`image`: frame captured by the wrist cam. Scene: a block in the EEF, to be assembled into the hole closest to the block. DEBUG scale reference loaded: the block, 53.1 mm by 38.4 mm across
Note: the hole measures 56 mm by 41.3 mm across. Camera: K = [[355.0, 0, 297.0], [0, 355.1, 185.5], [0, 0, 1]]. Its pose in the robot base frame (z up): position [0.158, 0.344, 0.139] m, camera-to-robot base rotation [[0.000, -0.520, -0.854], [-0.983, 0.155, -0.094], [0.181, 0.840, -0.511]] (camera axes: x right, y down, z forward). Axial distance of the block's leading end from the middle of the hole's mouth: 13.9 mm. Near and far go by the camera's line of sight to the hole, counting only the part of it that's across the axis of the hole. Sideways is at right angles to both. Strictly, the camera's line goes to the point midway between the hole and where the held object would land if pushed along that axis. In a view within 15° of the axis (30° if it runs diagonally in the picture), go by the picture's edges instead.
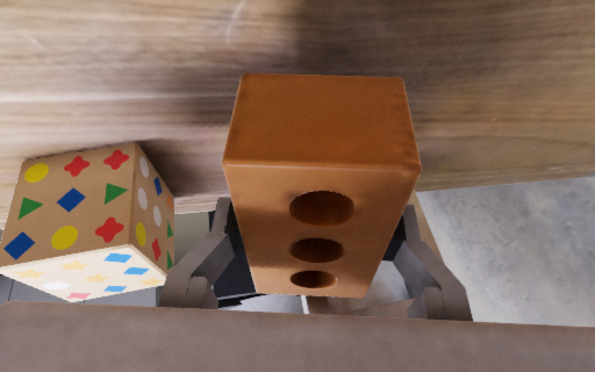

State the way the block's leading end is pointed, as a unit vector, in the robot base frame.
[-1.00, 0.02, 0.08]

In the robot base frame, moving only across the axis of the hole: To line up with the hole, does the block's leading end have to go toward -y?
yes
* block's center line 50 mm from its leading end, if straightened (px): [315, 216]

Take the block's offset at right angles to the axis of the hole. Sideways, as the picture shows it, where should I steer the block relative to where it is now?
Further right

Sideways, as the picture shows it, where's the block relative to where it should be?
Too far left

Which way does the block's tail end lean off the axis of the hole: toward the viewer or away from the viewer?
away

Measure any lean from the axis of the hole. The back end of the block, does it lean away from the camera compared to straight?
Yes
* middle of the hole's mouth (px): [371, 266]
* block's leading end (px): [311, 259]

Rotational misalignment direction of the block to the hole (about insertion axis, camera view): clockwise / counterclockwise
clockwise

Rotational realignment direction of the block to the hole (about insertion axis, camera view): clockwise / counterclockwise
counterclockwise

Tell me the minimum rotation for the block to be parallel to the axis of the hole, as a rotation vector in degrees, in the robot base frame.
[0, -5, 1]

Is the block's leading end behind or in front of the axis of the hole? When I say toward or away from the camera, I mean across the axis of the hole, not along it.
in front

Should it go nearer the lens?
No
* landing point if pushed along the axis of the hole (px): [310, 268]
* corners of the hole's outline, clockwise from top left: [314, 240], [407, 224], [434, 294], [330, 314]
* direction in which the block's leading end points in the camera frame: [0.00, 0.59, 0.81]

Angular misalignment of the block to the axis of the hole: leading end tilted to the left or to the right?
right

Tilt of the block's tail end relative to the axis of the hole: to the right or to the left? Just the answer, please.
left
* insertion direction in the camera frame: [0.00, 0.52, 0.85]

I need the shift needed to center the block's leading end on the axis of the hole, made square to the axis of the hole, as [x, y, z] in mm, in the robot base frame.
[0.0, -33.5, 5.0]
